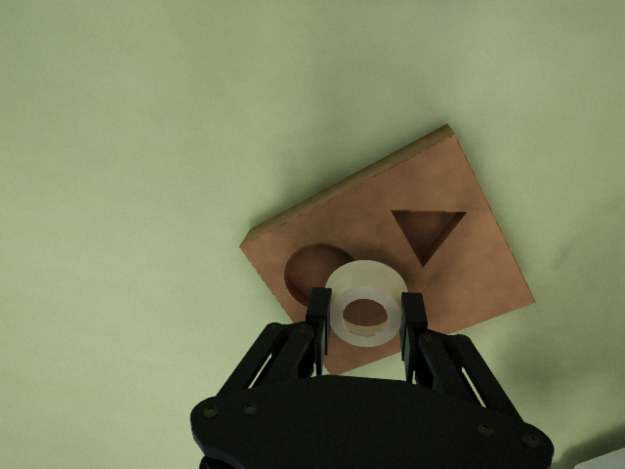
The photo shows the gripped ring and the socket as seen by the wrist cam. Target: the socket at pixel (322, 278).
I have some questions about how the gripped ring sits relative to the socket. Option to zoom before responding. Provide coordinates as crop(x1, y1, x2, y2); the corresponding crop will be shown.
crop(260, 140, 520, 400)
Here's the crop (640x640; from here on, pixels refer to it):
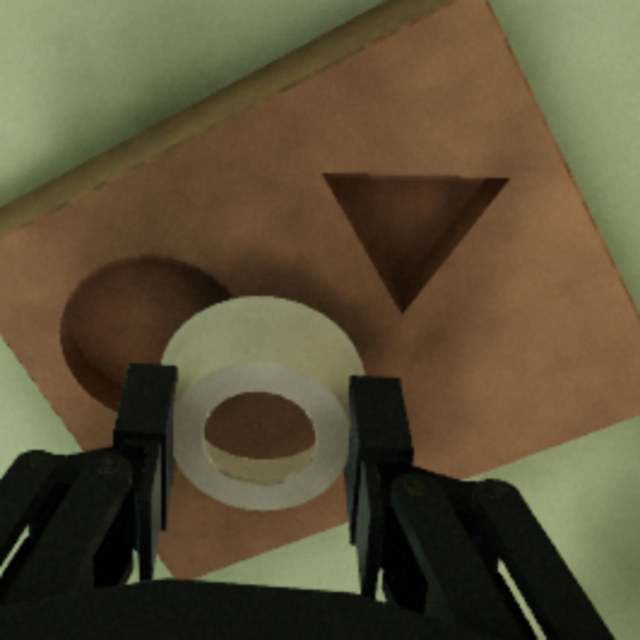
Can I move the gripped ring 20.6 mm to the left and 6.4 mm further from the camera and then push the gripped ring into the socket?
Yes. It's already straight, so go ahead.
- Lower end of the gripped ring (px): [260, 385]
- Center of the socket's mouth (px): [153, 341]
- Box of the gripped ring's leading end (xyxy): [159, 295, 365, 468]
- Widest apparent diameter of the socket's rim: 191 px
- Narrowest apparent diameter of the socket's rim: 163 px
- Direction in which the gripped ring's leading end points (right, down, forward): [0.13, -0.43, 0.90]
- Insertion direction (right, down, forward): [0.14, -0.42, 0.90]
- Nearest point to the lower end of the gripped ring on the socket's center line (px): [140, 398]
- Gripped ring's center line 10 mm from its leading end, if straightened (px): [259, 418]
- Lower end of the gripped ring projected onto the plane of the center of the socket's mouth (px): [263, 328]
